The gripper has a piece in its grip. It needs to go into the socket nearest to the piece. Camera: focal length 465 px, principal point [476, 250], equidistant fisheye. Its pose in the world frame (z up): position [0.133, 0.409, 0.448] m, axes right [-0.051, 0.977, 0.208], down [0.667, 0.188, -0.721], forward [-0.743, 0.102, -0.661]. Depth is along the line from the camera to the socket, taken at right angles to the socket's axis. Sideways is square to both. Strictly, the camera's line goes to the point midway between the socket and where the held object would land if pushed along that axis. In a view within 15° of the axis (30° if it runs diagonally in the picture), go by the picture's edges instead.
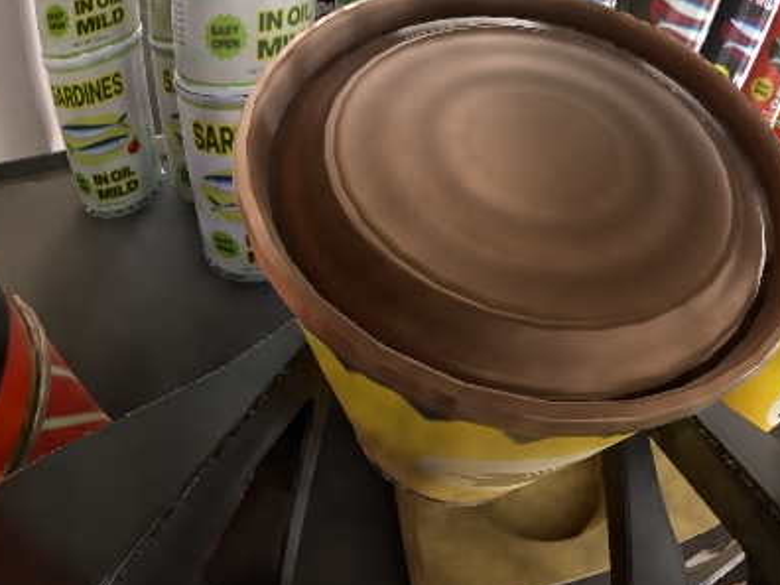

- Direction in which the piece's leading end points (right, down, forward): [-0.13, 0.56, 0.82]
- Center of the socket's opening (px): [543, 449]
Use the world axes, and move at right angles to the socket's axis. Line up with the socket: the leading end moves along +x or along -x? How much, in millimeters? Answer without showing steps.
+x, 3.2 mm
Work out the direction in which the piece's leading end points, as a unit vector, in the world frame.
[-0.23, 0.07, -0.97]
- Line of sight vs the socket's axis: 30°
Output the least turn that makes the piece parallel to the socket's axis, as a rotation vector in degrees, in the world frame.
[-4, -13, 0]
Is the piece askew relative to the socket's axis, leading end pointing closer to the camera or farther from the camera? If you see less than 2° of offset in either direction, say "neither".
Farther
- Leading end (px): [459, 397]
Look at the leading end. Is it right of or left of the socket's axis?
Left
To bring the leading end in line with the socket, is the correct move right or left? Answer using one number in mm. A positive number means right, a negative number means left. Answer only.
26.0
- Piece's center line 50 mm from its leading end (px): [490, 305]
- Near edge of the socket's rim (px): [499, 529]
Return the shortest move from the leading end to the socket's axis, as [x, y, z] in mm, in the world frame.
[3.2, 27.4, 0.0]
